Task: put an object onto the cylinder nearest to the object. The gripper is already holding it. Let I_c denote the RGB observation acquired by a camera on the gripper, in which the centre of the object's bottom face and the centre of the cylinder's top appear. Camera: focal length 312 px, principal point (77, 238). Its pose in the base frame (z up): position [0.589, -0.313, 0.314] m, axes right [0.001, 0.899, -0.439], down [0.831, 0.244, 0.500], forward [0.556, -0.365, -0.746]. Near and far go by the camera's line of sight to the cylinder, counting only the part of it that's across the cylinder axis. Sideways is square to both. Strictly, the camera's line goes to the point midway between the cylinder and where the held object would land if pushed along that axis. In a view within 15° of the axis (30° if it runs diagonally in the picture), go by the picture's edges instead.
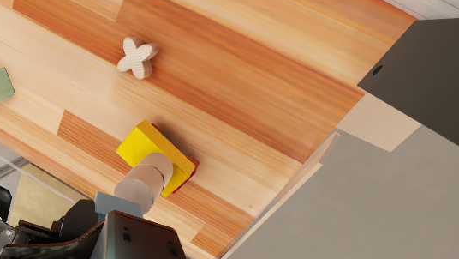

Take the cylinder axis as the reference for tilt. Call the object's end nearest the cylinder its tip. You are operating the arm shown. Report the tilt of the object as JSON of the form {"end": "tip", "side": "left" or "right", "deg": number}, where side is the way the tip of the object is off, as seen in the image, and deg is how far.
{"end": "tip", "side": "left", "deg": 17}
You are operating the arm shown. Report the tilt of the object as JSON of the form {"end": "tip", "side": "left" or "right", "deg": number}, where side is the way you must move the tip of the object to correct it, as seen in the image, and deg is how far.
{"end": "tip", "side": "right", "deg": 17}
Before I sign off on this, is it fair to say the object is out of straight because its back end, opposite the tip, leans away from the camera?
No
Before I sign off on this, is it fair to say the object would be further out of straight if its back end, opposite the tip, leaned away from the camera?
No
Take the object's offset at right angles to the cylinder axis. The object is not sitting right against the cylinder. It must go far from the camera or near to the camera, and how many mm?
Near to the camera, by 4 mm.
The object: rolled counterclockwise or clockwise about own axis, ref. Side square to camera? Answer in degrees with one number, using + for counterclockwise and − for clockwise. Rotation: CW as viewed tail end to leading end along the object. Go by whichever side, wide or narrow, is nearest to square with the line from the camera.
-19
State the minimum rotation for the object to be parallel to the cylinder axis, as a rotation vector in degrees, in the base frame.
[20, 2, 0]
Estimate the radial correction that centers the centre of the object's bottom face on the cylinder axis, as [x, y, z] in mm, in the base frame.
[-1.8, 4.9, 0.0]
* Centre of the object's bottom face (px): (111, 217)
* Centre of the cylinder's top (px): (132, 198)
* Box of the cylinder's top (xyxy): [113, 178, 153, 217]
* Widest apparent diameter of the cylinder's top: 42 px
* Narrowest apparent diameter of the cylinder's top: 37 px
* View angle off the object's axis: 28°
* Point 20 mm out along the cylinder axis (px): (123, 210)
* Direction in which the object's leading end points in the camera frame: [0.10, -0.53, 0.84]
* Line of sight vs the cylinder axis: 30°
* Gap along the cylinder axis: 29 mm
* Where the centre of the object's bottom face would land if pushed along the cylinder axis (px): (125, 199)
